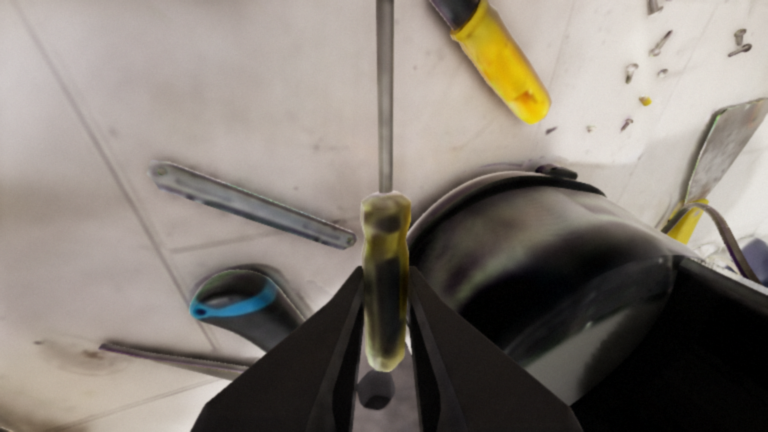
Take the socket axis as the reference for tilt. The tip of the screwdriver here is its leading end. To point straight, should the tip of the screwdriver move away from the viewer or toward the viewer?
away

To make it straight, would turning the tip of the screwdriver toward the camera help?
No

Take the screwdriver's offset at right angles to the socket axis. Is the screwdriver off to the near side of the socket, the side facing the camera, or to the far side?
near

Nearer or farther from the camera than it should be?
nearer

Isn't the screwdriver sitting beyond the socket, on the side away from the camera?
No

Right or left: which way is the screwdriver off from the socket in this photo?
It's off to the right.

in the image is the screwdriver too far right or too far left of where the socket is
too far right
